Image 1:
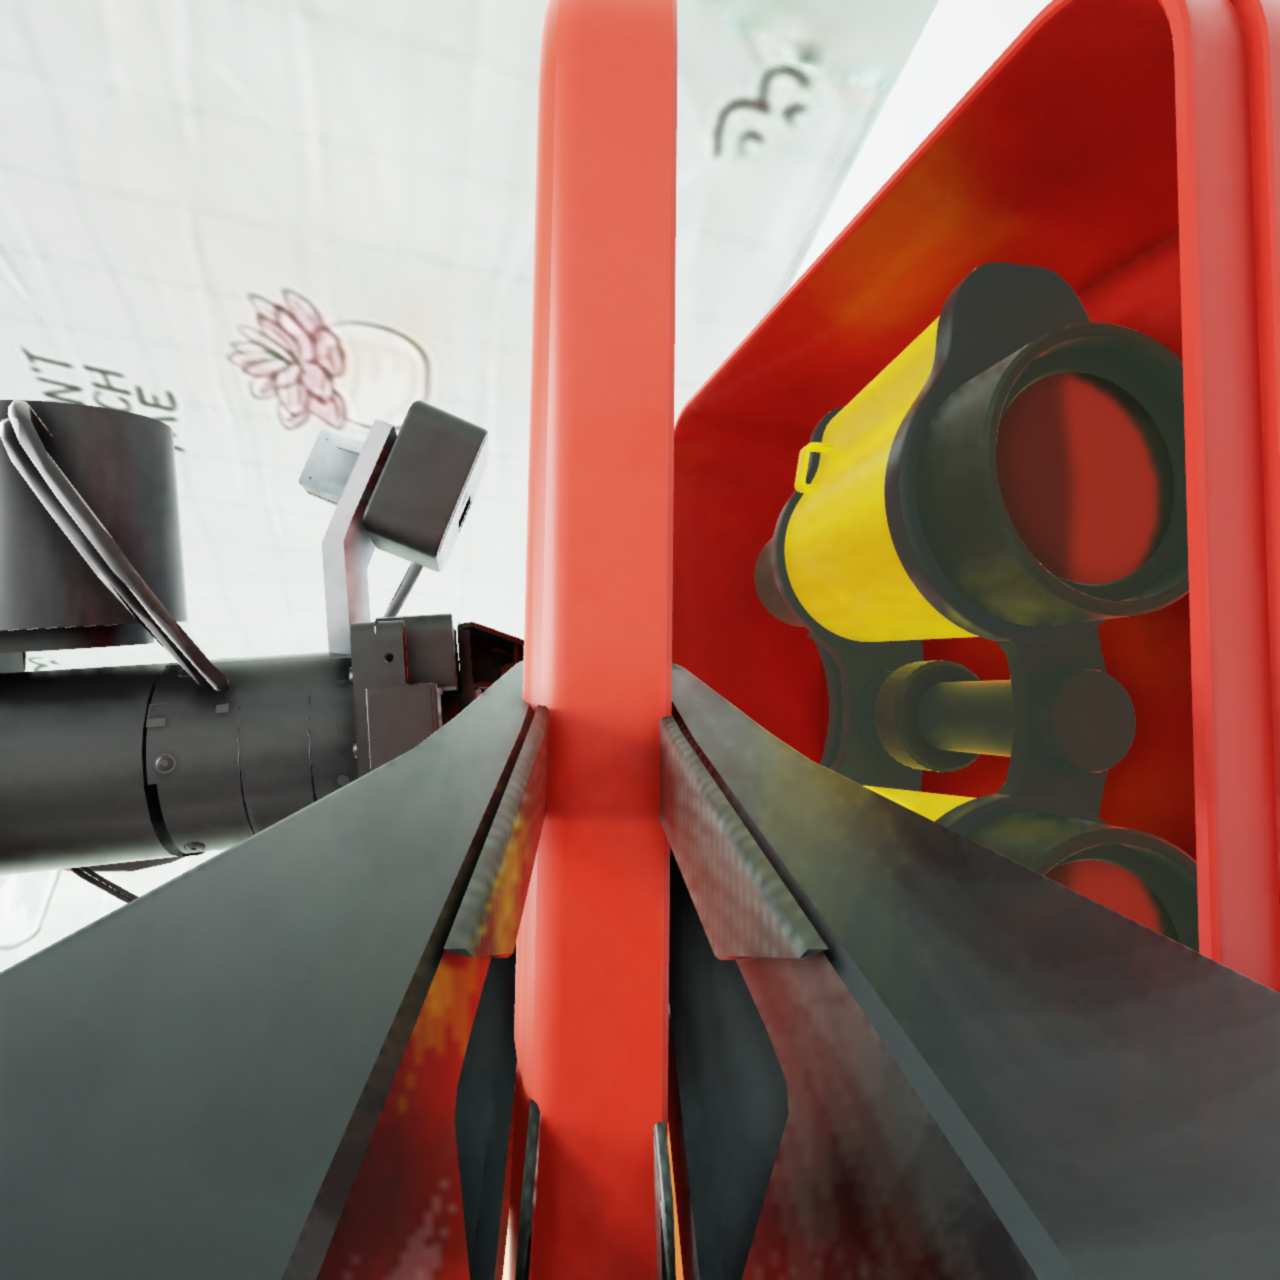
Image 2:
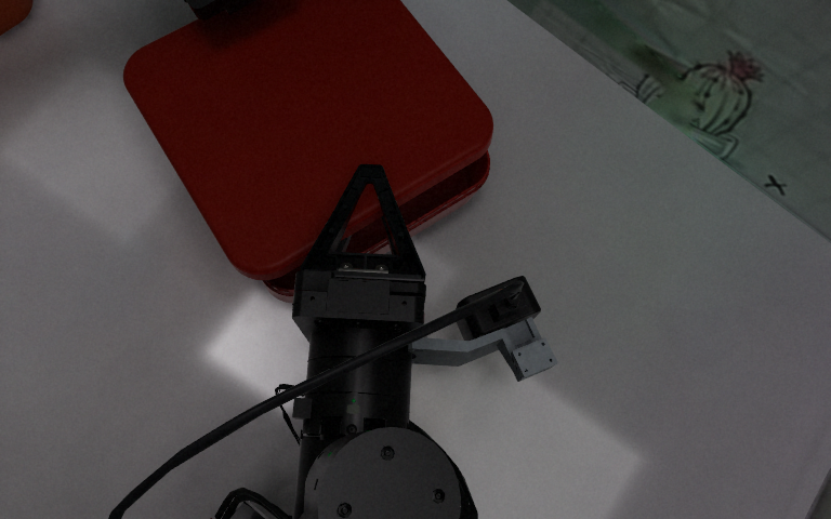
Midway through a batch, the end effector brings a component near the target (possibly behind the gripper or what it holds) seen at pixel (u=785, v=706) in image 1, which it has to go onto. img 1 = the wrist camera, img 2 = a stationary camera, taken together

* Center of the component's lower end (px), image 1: x=642, y=748
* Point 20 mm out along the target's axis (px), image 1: x=691, y=702
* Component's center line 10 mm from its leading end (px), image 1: x=592, y=748
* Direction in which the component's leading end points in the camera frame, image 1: [1.00, 0.01, 0.02]
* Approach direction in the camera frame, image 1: [0.96, 0.06, 0.27]
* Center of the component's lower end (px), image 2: x=307, y=106
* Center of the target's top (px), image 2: x=326, y=124
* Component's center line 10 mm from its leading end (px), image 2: x=305, y=97
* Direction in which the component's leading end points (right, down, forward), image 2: [0.01, 0.35, 0.94]
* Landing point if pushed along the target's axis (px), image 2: x=308, y=121
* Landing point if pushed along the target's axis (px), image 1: x=767, y=751
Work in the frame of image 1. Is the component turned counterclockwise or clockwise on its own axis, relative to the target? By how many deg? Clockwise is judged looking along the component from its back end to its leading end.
0 deg
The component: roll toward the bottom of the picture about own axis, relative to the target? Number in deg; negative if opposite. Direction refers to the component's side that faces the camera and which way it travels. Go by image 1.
0
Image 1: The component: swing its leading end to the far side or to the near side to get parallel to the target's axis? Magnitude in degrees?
Far side, 14 deg
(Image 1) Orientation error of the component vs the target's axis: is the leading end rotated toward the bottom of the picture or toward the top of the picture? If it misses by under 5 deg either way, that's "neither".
neither
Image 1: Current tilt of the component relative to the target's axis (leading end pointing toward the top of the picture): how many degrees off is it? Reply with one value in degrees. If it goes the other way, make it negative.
+1
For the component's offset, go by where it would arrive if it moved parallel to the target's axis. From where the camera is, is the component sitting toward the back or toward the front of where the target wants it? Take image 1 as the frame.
back
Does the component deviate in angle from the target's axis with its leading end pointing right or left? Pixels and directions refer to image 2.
Right
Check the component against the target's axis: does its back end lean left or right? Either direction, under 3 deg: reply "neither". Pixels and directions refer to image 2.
Left
